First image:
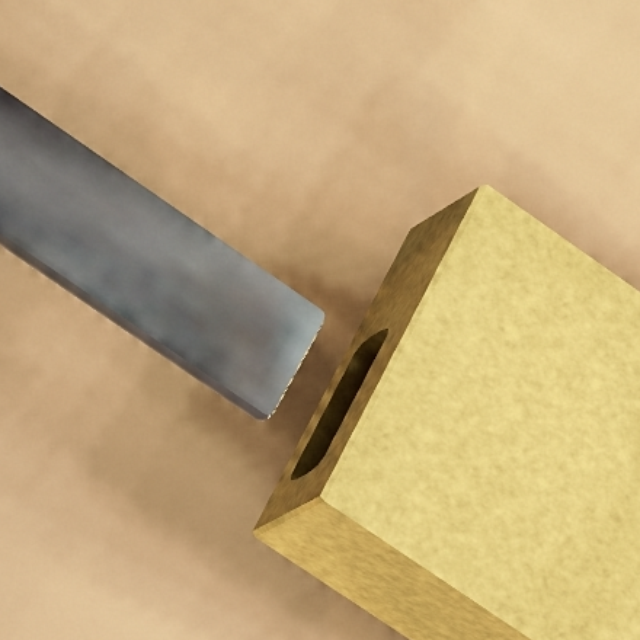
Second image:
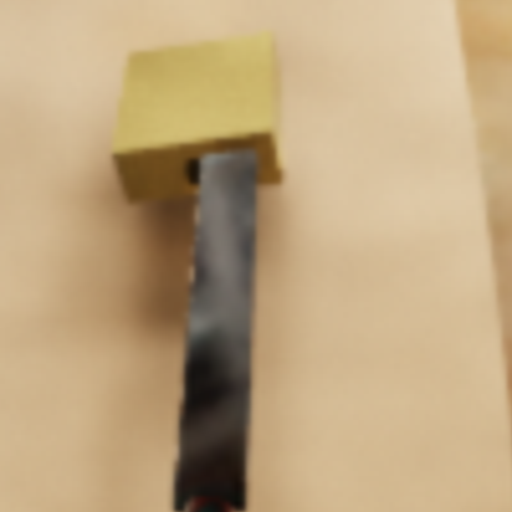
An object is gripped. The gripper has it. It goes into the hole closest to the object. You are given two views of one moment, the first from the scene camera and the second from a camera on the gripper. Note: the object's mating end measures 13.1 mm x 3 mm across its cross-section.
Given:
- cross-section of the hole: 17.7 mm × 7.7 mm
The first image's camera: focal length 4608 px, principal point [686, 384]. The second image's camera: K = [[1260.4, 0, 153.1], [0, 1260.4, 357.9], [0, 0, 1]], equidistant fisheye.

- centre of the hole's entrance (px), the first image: [339, 404]
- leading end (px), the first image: [296, 369]
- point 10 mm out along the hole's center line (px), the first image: [258, 348]
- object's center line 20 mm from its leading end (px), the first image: [127, 254]
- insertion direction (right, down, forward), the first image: [0.78, 0.55, 0.30]
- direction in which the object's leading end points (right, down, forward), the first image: [0.78, 0.55, 0.31]
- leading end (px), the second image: [229, 156]
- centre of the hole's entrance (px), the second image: [221, 168]
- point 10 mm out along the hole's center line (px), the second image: [220, 194]
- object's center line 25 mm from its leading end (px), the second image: [226, 225]
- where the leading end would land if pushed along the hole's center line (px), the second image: [230, 135]
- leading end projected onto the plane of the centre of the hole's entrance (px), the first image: [362, 414]
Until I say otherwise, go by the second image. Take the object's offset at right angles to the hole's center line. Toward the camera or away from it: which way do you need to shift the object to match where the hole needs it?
Away
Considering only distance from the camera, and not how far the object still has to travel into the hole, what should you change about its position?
Move it farther from the camera
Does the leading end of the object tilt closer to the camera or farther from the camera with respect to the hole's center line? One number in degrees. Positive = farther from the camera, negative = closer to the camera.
0
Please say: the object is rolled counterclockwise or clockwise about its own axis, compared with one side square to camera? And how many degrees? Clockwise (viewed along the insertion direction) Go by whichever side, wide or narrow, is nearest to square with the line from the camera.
Can't tell exactly from this view: somewhere between 12° clockwise and 16° counterclockwise. A closer look or another angle would help.
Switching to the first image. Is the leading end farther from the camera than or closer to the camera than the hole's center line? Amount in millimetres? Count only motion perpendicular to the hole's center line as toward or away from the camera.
10.0 mm closer
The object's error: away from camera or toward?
Toward the camera.
